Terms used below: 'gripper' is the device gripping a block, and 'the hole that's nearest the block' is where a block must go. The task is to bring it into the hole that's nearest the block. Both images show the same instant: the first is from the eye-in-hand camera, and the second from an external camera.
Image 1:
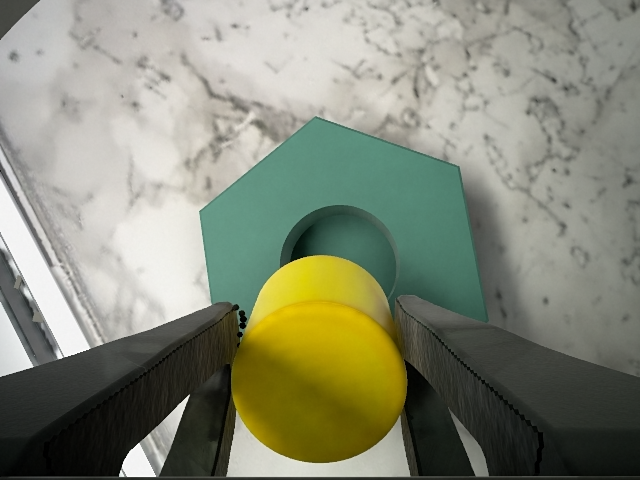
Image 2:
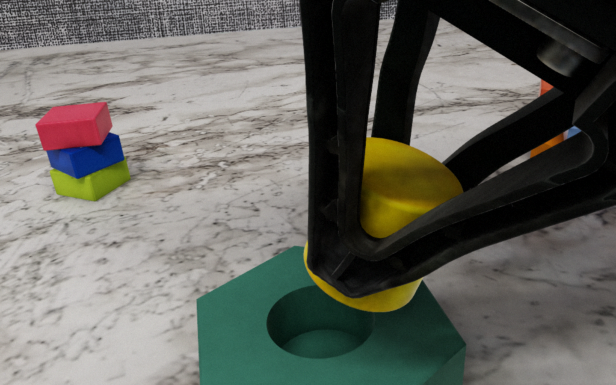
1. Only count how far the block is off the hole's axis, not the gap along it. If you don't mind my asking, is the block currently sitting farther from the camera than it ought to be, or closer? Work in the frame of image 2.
closer
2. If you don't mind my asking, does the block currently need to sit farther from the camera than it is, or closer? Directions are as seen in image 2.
farther
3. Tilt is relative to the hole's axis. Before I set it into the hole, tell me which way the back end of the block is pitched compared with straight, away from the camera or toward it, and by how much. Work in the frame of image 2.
Toward the camera by 5.6°
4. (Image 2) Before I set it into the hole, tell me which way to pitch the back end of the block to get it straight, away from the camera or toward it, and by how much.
Away from the camera by 5.6°
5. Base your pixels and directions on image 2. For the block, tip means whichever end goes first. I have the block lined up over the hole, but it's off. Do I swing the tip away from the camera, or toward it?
Toward the camera.
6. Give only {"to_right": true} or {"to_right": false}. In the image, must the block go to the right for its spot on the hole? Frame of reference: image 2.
{"to_right": false}
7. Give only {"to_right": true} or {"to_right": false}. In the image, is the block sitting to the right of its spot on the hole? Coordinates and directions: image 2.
{"to_right": true}
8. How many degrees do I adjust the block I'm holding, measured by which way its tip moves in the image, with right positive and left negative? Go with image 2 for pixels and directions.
19.1°
